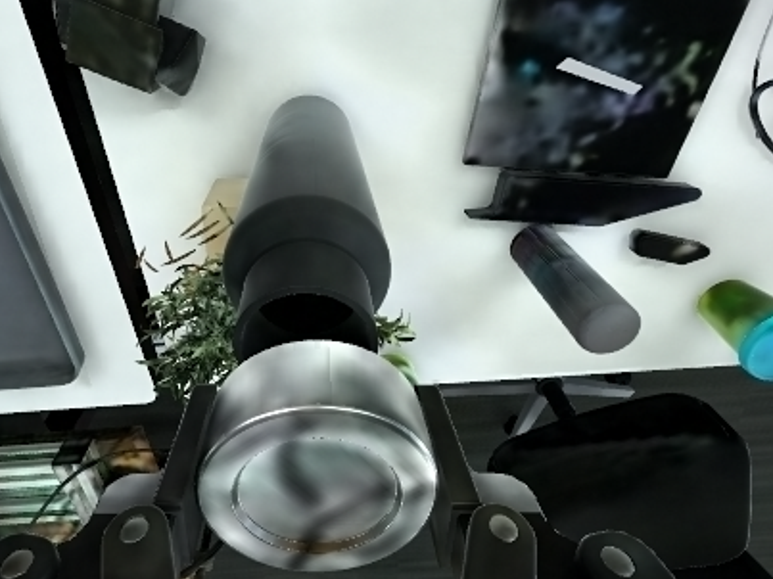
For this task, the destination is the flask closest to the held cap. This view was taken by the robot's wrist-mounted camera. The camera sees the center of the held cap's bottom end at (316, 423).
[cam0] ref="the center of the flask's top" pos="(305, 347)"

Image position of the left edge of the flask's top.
(231, 347)
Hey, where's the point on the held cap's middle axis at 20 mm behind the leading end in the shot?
(316, 489)
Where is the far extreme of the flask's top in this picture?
(305, 400)
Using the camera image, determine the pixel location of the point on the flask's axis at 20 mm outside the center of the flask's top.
(304, 392)
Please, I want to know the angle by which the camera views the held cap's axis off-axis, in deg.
46°
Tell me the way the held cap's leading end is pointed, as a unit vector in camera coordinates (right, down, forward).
[-0.01, -0.42, 0.91]
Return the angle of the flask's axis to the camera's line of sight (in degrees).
41°
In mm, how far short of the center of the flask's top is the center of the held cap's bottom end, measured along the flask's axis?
31.2 mm
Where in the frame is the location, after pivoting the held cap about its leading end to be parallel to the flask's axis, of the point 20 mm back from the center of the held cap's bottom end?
(316, 493)
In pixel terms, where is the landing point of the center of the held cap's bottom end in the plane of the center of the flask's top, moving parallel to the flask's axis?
(315, 347)
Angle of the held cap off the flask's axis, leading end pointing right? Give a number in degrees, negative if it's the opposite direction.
0
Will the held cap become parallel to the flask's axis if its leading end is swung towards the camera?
Yes
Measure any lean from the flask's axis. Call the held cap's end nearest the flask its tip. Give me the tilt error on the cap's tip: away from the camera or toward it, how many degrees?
Away from the camera, 3°
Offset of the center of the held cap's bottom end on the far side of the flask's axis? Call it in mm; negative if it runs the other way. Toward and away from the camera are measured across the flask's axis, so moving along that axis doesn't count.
0.1
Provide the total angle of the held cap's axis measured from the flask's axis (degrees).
3°
